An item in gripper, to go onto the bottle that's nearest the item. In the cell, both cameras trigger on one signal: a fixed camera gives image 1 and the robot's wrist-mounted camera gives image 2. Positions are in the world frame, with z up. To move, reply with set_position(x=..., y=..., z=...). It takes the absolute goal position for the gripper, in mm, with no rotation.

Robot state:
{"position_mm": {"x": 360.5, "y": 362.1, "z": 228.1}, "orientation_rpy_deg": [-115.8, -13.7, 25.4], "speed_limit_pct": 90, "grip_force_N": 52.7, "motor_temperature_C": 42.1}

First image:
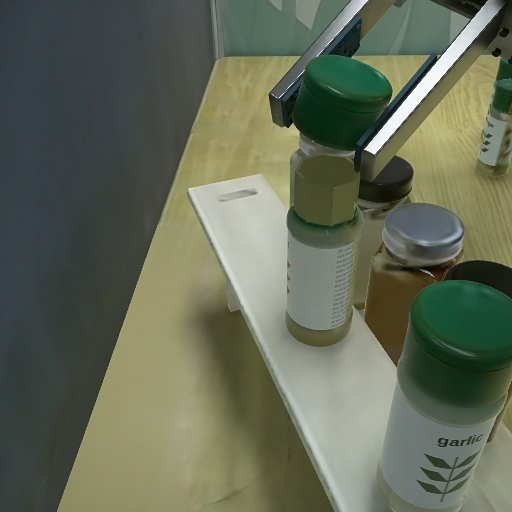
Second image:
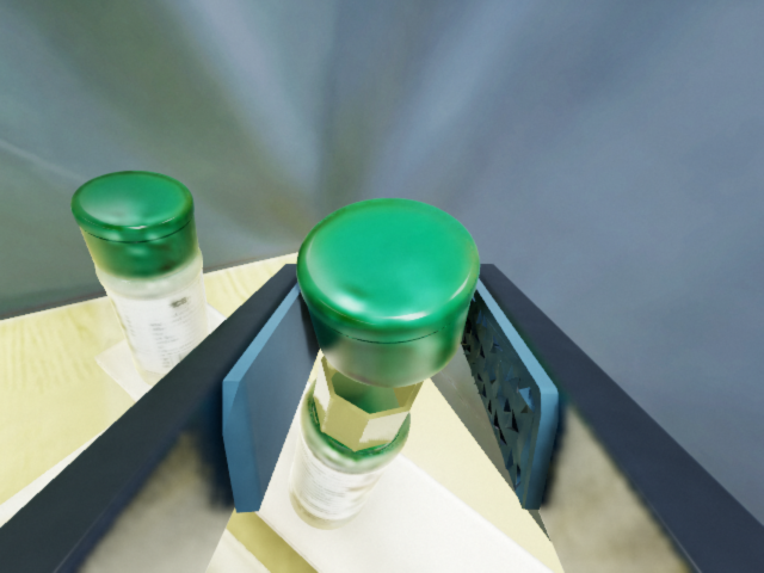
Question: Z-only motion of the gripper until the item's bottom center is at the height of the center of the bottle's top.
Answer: set_position(x=360.5, y=362.1, z=207.8)

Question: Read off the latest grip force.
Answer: 52.7 N
